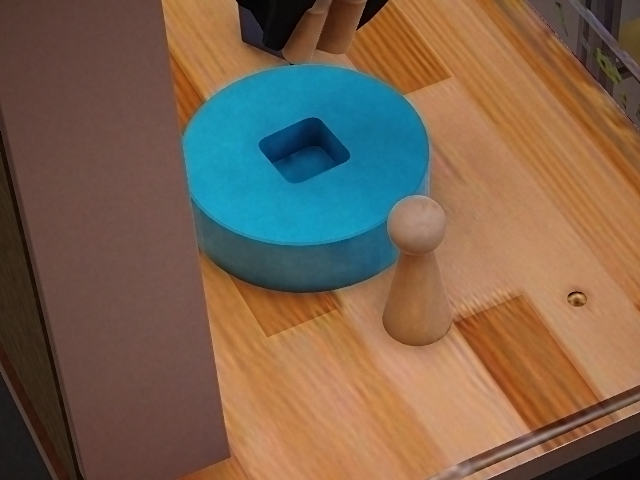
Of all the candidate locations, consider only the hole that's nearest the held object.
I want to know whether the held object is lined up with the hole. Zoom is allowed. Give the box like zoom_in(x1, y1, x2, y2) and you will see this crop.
zoom_in(150, 0, 450, 300)
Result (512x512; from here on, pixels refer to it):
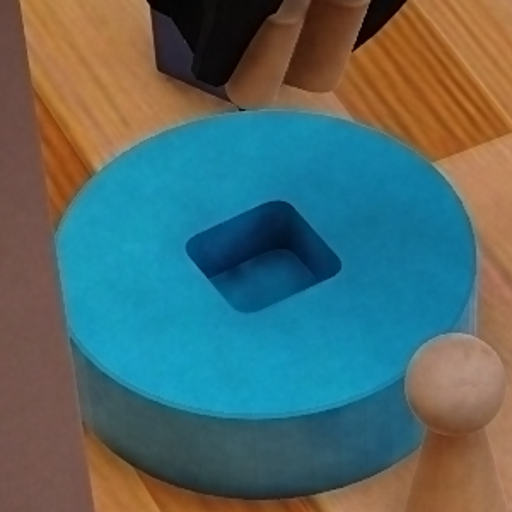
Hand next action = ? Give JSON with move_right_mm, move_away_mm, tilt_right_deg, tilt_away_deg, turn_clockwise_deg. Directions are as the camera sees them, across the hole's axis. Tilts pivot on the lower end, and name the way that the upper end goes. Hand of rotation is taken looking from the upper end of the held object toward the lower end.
{"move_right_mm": -2.2, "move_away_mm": -4.9, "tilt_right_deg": -17, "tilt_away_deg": 1, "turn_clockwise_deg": 2}
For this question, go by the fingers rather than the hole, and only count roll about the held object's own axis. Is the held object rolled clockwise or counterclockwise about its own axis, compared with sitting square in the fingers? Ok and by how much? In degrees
Counterclockwise, 1°
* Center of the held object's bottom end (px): x=260, y=58
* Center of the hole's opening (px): x=262, y=256
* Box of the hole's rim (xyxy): [177, 194, 348, 319]
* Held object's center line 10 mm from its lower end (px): x=272, y=22
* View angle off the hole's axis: 44°
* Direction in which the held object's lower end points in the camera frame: [-0.25, 0.64, 0.73]
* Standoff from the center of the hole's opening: 53 mm
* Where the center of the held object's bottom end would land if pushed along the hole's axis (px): x=271, y=238
